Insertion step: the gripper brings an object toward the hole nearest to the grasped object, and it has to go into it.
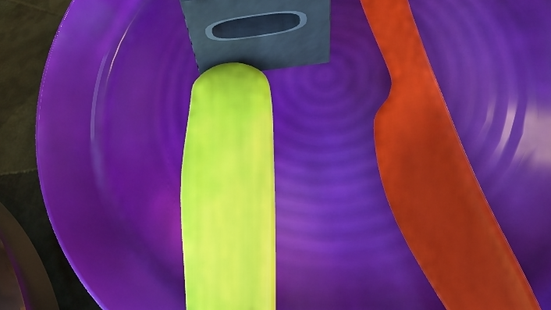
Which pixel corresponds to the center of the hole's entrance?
[255, 26]
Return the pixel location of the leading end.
[228, 65]
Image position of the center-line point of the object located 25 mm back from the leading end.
[229, 141]
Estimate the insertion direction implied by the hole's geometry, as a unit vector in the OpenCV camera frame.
[-0.05, -0.75, 0.66]
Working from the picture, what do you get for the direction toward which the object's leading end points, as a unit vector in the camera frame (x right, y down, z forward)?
[-0.02, -0.69, 0.72]
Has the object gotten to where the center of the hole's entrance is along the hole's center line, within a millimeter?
yes
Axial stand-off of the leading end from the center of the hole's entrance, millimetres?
1 mm
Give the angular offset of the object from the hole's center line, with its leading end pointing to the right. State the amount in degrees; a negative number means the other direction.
+1
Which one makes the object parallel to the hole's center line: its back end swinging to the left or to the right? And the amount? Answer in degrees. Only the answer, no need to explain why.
right, 1 degree
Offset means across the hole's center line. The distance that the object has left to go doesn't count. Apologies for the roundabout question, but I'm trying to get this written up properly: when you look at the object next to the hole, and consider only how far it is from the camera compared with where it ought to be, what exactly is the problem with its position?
It's too far from the camera
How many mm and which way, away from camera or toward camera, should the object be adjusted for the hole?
12 mm toward the camera.
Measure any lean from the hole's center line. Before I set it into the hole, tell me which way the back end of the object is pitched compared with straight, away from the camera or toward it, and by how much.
Toward the camera by 5°
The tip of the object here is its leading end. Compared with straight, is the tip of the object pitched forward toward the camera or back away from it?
The tip is pitched back away from the camera.
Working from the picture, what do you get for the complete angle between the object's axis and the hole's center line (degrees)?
5 degrees
